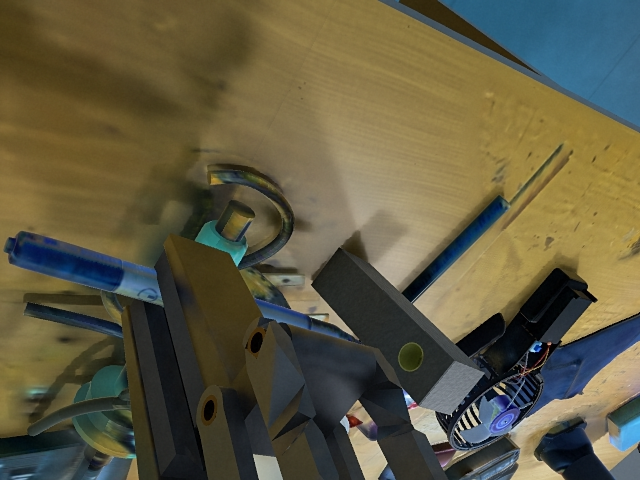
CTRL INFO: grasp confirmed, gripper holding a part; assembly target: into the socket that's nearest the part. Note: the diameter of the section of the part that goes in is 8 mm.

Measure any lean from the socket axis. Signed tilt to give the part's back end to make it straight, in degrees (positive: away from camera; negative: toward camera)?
-11.4°

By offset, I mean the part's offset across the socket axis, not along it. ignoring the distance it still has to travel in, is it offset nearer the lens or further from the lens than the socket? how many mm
further from the lens, 8 mm

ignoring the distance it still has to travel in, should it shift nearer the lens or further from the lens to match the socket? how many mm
nearer the lens, 8 mm
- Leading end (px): (362, 345)
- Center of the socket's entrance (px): (410, 356)
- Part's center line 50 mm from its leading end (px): (250, 313)
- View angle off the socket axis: 33.3°
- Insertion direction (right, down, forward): [0.63, 0.33, 0.71]
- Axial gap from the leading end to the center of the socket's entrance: 20 mm
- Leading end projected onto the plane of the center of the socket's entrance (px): (391, 356)
